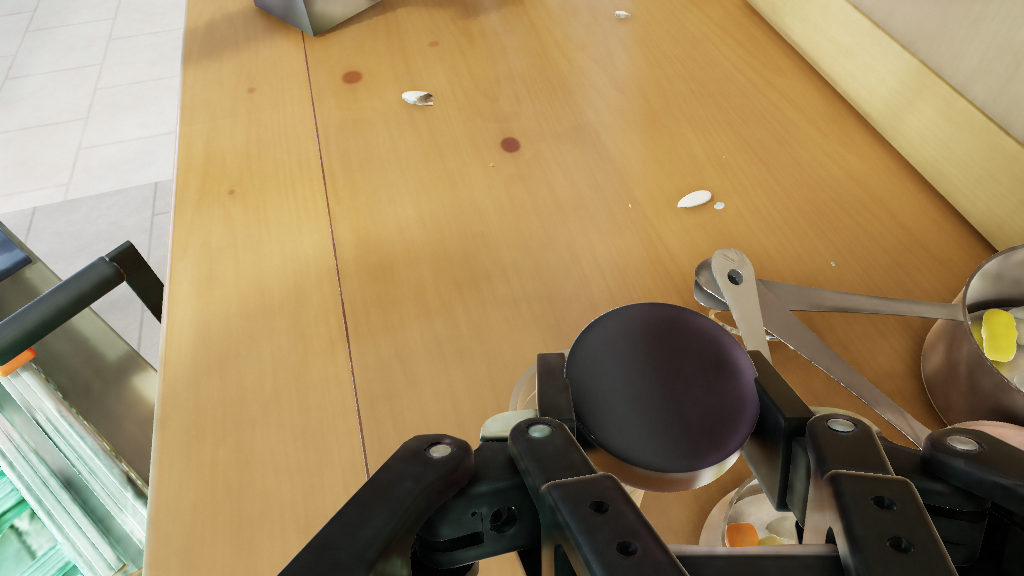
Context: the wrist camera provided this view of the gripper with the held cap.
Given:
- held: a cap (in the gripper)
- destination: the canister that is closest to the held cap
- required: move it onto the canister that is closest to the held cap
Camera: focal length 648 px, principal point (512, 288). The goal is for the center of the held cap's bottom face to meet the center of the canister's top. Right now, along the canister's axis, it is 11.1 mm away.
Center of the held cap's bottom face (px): (654, 403)

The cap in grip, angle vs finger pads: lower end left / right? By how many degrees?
Right, 0.1°

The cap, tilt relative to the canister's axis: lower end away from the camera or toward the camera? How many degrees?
Away, 0.6°

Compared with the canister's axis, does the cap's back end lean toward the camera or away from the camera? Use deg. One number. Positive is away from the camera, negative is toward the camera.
-0.6
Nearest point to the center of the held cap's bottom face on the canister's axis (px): (584, 388)

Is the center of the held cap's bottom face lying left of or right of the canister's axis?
Right

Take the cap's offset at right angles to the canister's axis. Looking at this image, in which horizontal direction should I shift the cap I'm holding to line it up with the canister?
To the left.
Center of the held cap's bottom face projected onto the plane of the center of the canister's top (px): (648, 424)
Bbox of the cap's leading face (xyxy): [562, 327, 748, 493]
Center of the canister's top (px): (582, 410)
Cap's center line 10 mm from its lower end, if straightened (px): (659, 382)
